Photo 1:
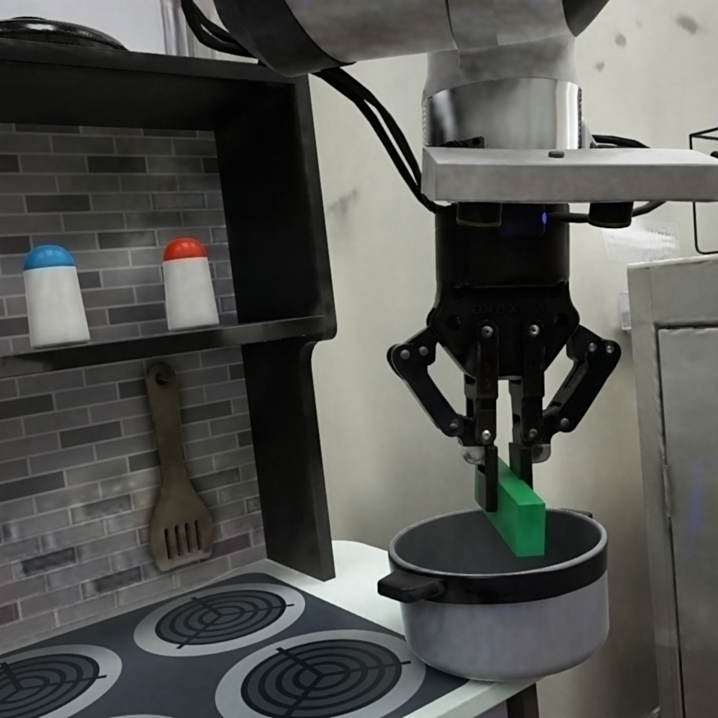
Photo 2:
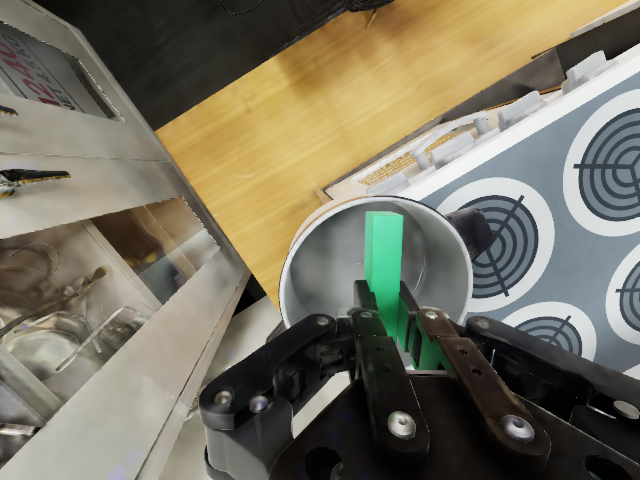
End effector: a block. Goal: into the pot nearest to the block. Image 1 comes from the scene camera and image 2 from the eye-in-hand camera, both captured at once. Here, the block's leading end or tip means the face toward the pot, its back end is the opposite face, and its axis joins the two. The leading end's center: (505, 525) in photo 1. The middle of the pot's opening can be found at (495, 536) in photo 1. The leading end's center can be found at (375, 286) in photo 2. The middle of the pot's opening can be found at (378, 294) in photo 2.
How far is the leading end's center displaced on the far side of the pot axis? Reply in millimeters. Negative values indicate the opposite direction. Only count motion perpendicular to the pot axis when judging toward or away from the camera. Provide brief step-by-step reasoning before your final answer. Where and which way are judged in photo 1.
Photo 1: leading end at (505, 525), pot at (495, 536)
Photo 2: leading end at (375, 286), pot at (378, 294)
Let g be the gap along the axis, d the offset away from photo 1's camera, and s the offset to the right in photo 1
s ≈ 6.9 mm
In photo 1 it looks 5.8 mm out along the axis: 0.95 g + 0.31 d = 5.8
In photo 2 it looks 0.9 mm across the axis (right is positive): -0.73 d - 0.69 s = 0.9
Solving: g = 8.6 mm, d = -7.8 mm
Final answer: -7.8
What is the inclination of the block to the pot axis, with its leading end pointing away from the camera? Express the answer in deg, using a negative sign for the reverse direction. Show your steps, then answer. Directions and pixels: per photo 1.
If it were straight, the block would be seen about 73° from end-on
It's seen about 69° from end-on
Its back end leans 73 - 69 = 4° closer to the camera, so its leading end points farther from the camera
Final answer: 4
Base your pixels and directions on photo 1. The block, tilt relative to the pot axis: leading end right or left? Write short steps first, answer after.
Leading end at (505, 525)
20 mm back along its center line: (506, 491)
If it were straight, that would be at (502, 490)
The difference has a component of 3.8 px right
At about 1.78 px/mm, that's 3.8 / 1.78 = 2.1 mm
Its back end leans asin(2.1 / 20) = 6° that way, so its leading end points left
Final answer: Left
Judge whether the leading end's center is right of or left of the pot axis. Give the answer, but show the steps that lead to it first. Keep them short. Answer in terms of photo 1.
Leading end at (505, 525), pot at (495, 536)
Gap along the axis ≈ 8.6 mm
Pushed straight in, it lands at (507, 539)
Its miss has a component of 12.0 px right
Scale that way ≈ 1.75 px/mm
Offset = 12.0 / 1.75 = 6.9 mm
Final answer: Right
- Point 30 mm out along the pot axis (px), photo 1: (489, 486)
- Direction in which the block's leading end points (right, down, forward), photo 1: [0.02, 0.99, 0.15]
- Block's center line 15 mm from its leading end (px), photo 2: (380, 295)
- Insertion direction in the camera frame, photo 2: [-0.08, -0.24, 0.97]
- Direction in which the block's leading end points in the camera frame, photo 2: [0.01, -0.16, 0.99]
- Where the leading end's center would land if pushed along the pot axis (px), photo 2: (372, 281)
